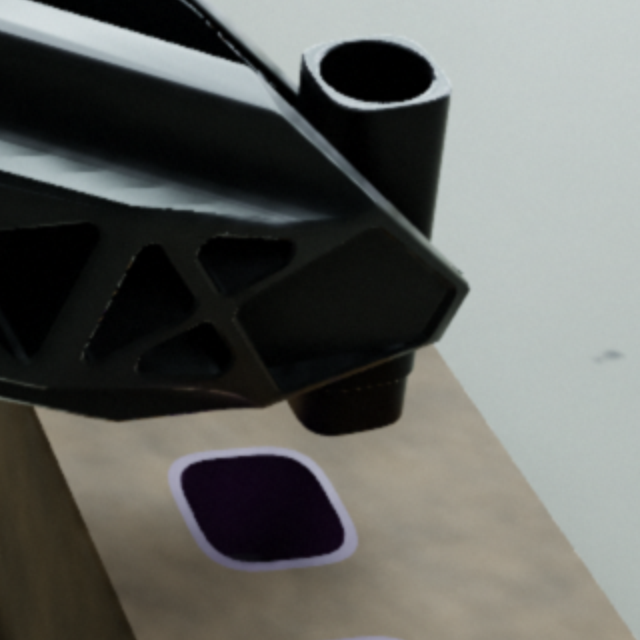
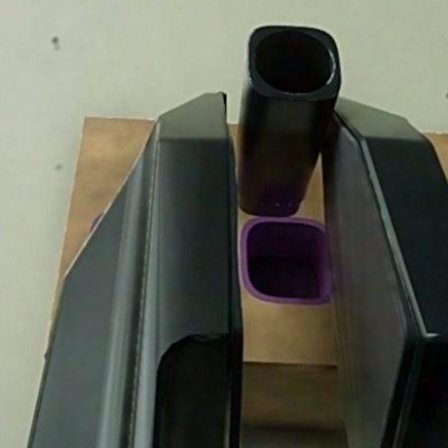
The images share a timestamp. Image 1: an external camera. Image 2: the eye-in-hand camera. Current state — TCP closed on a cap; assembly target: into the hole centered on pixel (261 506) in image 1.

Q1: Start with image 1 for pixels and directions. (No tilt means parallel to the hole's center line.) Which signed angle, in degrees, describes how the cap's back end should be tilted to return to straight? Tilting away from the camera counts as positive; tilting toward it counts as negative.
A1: +3°
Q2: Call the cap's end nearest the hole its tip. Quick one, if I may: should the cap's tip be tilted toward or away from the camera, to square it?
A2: Toward
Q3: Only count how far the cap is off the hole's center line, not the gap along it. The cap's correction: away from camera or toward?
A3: Toward the camera.
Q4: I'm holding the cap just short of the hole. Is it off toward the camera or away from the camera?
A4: It's off away from the camera.
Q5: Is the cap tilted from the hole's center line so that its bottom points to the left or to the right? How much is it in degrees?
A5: 6° right
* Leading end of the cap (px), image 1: (339, 400)
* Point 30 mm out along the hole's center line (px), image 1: (335, 214)
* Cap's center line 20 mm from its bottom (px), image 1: (361, 207)
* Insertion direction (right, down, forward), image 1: [-0.13, 0.88, 0.46]
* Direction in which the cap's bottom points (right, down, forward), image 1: [0.00, 0.87, 0.49]
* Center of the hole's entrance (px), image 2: (289, 258)
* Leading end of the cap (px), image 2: (267, 189)
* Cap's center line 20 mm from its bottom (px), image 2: (281, 119)
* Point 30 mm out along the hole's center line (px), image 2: (319, 138)
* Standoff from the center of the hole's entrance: 7.7 mm
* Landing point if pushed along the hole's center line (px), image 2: (262, 216)
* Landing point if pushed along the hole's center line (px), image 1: (320, 470)
